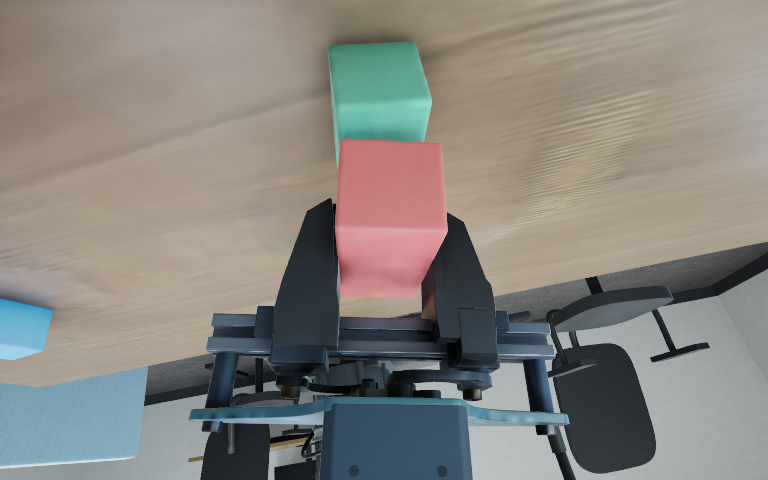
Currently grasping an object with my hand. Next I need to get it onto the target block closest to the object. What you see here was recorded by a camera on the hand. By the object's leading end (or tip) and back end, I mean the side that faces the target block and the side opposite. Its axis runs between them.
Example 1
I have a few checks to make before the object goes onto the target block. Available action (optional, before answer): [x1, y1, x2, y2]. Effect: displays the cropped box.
[230, 50, 530, 350]
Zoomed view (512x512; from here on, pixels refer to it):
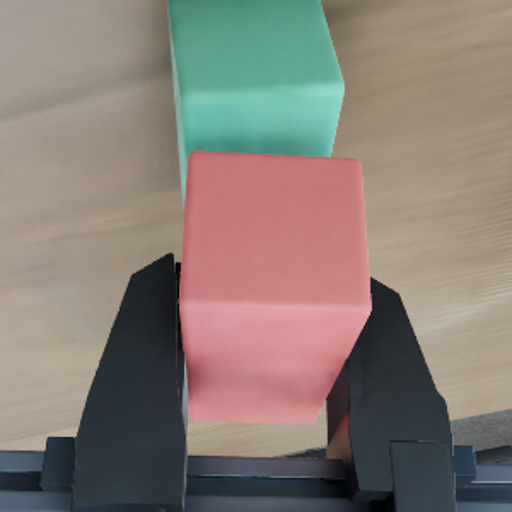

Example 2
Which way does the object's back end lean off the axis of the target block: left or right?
left

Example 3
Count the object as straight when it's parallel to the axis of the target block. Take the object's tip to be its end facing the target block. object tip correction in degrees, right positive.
-9

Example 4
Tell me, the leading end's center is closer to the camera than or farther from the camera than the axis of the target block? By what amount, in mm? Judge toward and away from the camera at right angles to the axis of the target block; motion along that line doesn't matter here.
0.6 mm closer

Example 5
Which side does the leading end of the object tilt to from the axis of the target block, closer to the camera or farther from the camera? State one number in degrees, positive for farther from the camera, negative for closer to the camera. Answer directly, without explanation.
-2

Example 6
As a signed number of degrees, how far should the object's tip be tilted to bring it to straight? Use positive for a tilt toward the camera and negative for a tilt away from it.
-2°

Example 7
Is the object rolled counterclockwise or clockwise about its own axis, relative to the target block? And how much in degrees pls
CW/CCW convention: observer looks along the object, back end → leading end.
1 degree clockwise
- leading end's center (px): [262, 245]
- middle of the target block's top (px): [257, 201]
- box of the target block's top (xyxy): [180, 86, 349, 282]
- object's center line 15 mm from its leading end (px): [262, 310]
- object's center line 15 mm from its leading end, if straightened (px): [274, 307]
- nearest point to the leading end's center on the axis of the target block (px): [266, 246]
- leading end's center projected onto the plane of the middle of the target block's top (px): [254, 200]
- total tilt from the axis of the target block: 10 degrees
